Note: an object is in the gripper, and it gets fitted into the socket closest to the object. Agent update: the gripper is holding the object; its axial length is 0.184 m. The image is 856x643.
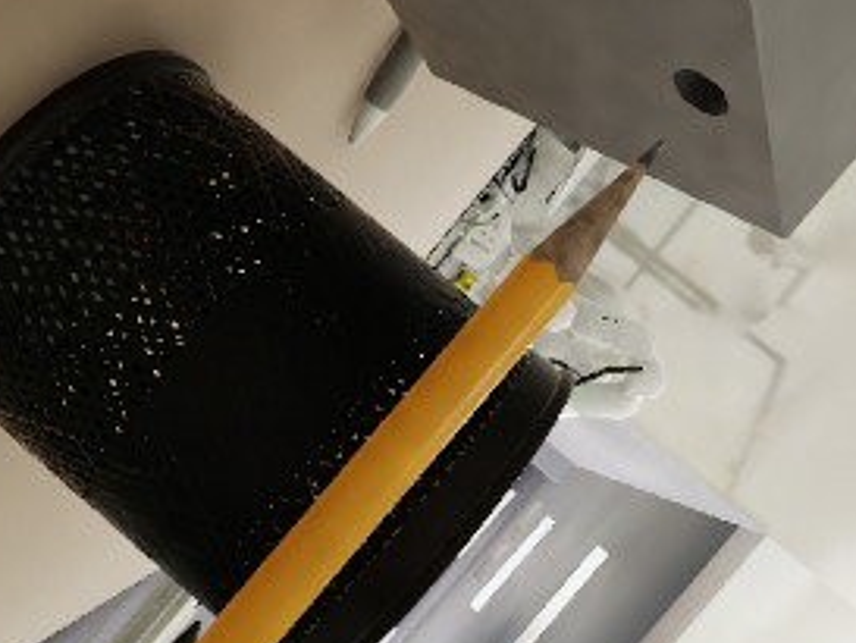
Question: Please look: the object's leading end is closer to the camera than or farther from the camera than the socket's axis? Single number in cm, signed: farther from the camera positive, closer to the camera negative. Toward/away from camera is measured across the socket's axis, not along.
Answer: -0.3

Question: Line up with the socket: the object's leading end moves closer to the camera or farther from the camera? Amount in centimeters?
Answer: farther, 0.3 cm

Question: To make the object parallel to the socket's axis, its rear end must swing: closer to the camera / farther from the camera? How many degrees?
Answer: 0 degrees

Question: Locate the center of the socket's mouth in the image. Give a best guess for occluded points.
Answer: x=700, y=92

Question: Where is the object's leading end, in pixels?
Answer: x=662, y=141

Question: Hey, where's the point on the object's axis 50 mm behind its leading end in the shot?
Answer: x=380, y=473

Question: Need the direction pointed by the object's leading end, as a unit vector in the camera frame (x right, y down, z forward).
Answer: [0.65, -0.76, -0.02]

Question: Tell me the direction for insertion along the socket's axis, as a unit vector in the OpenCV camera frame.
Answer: [0.64, -0.77, -0.03]

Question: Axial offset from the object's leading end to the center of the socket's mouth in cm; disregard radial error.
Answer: 0.8 cm

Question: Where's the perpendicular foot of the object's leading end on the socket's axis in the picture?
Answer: x=654, y=147

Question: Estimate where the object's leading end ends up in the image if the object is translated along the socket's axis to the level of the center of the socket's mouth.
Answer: x=709, y=84
